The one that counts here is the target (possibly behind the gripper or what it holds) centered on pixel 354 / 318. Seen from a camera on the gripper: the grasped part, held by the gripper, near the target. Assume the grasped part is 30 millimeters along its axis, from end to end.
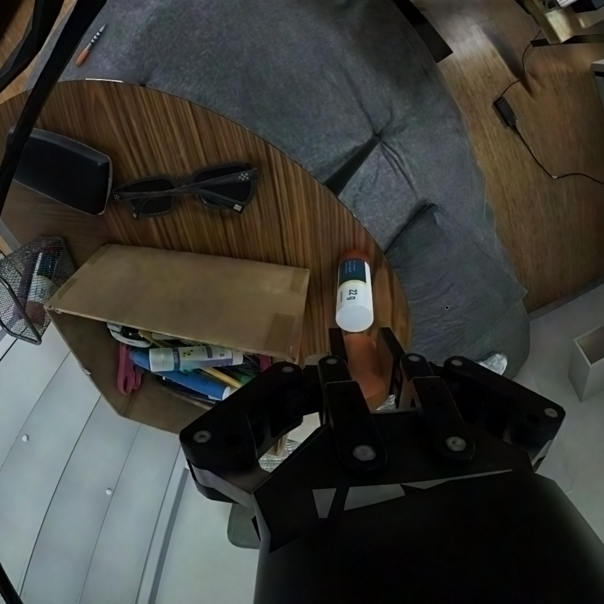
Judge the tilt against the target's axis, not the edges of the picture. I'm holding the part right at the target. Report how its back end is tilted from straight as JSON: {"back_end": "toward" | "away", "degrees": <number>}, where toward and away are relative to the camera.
{"back_end": "toward", "degrees": 6}

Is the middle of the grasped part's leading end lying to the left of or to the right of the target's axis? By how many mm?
0.0 mm

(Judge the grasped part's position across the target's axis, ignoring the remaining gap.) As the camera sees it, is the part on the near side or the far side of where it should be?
the near side

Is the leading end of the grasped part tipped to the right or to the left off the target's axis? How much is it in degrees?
7° left
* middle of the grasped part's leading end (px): [354, 350]
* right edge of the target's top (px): [373, 318]
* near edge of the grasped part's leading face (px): [354, 333]
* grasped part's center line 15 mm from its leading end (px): [357, 367]
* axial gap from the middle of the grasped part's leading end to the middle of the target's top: 33.0 mm
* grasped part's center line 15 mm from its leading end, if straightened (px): [354, 369]
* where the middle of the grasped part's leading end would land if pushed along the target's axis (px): [354, 314]
